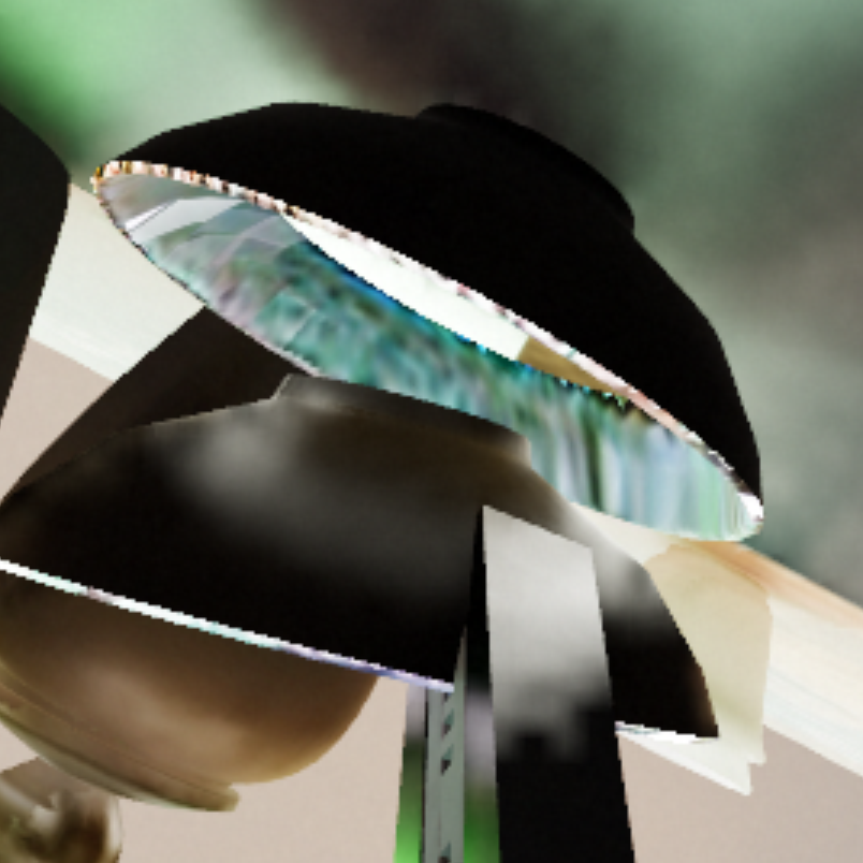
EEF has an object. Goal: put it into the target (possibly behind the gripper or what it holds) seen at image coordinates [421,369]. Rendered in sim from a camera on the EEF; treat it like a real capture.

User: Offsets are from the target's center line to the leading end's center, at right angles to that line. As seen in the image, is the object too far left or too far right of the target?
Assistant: Too far right

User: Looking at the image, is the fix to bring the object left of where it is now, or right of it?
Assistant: The fix is to bring it left.

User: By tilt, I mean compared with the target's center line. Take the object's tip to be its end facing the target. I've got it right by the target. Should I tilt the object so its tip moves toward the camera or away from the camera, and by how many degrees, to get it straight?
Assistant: Tip away from the camera, 3°

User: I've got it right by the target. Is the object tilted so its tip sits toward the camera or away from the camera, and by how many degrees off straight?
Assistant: Tip toward the camera, 3°

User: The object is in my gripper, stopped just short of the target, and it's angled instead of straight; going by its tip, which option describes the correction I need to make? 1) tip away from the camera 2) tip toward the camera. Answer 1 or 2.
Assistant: 1

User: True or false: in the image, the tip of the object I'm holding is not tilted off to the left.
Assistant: False
